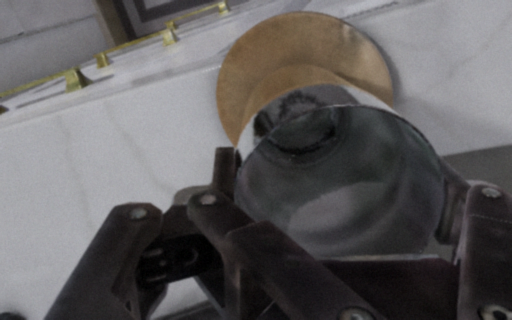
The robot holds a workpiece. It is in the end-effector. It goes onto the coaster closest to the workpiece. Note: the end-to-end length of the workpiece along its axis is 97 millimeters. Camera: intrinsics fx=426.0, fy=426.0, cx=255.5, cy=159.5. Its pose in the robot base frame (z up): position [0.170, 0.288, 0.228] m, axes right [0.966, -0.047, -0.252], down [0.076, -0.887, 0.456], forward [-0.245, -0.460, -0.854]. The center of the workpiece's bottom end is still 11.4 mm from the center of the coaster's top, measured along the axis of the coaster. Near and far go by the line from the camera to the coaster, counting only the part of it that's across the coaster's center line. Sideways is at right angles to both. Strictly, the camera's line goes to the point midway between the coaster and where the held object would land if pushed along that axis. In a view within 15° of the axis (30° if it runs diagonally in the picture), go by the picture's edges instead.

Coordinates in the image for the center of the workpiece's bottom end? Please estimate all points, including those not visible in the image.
(297, 115)

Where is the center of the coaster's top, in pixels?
(299, 106)

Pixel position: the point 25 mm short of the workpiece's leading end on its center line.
(304, 130)

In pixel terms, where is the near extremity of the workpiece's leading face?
(314, 73)

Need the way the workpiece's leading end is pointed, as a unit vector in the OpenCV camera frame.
[-0.04, -0.38, 0.93]

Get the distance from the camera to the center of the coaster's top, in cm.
23.6 cm

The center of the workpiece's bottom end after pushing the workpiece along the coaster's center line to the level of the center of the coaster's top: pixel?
(300, 107)

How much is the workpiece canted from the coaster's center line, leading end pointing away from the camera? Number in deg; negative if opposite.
12

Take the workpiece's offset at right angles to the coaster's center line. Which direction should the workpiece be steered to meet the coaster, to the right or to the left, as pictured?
It should be steered to the left.

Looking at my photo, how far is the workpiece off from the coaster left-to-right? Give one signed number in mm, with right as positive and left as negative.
+0.9 mm

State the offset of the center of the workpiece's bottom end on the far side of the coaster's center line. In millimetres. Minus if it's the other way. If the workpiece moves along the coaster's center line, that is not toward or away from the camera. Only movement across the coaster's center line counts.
0.4

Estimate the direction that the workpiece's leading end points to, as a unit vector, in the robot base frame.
[-0.30, -0.09, -0.95]

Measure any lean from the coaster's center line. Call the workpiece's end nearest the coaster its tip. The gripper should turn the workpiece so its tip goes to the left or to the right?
So the tip goes to the right.

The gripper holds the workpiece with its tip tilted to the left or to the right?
The tip is tilted to the left.

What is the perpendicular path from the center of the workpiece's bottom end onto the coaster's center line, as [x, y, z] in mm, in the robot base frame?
[-0.7, 0.7, 0.0]

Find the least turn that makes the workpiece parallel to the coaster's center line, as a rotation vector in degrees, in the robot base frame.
[5, -17, 0]

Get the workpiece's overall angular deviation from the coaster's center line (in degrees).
18°
